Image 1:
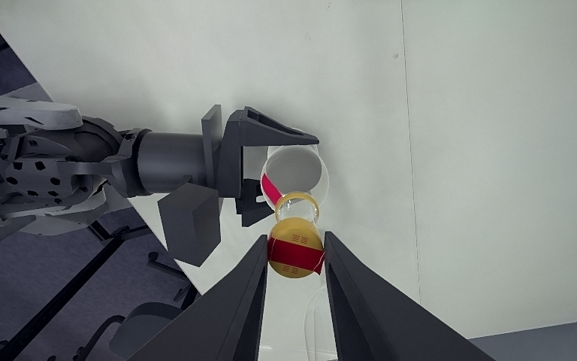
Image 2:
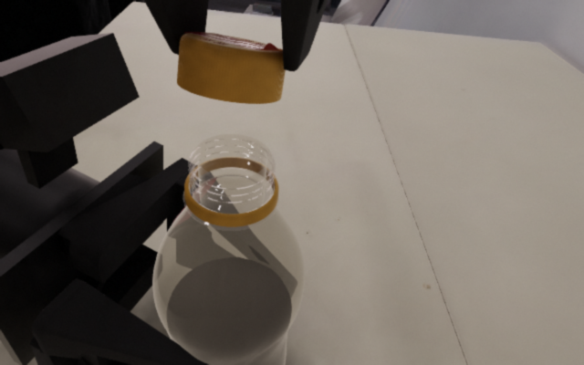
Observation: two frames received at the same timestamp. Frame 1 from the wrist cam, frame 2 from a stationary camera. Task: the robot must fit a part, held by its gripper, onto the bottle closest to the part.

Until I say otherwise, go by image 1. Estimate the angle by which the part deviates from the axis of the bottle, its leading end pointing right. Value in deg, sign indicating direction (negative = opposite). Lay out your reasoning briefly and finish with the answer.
Leading end at [294, 242]
10 mm back along its center line: [294, 251]
If it were straight, that would be at [294, 255]
The difference has a component of 0.3 px right
At about 1.93 px/mm, that's 0.3 / 1.93 = 0.2 mm
Its back end leans asin(0.2 / 10) = 1° that way, so its leading end points left
Answer: -1

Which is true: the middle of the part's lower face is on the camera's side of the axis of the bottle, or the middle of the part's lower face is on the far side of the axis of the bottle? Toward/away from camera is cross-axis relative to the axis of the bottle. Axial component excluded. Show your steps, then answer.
Image 1: leading end at [294, 242], bottle at [298, 225]
Image 2: leading end at [230, 88], bottle at [233, 155]
Let g be the gap along the axis, d the offset away from image 1's camera, and s the offset to the right in image 1
s ≈ -2.6 mm
In image 1 it looks 8.9 mm out along the axis: 0.64 g + 0.77 d + 0.01 s = 8.9
In image 2 it looks 19.2 mm out along the axis: 0.8 g - 0.56 d - 0.21 s = 19.2
Solving: g = 19.9 mm, d = -4.9 mm
Answer: Camera's side

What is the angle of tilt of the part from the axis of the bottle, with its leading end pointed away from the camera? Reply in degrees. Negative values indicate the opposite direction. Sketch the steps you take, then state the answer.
Leading end at [294, 242]
10 mm back along its center line: [294, 251]
If it were straight, that would be at [294, 255]
The difference has a component of 3.8 px towards the camera
At about 1.41 px/mm, that's 3.8 / 1.41 = 2.7 mm
Its back end leans asin(2.7 / 10) = 16° that way, so its leading end points away from the camera
Answer: 16

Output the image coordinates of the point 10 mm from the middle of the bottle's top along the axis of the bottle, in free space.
[298, 236]

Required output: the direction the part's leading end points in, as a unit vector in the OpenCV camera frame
[0.00, -0.21, 0.98]

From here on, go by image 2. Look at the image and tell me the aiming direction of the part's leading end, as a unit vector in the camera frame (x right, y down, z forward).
[-0.17, 0.89, 0.42]

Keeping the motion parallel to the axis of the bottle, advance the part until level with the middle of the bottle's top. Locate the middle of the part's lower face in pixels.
[230, 145]

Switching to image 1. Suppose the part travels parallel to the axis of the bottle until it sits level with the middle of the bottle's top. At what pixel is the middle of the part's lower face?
[293, 219]
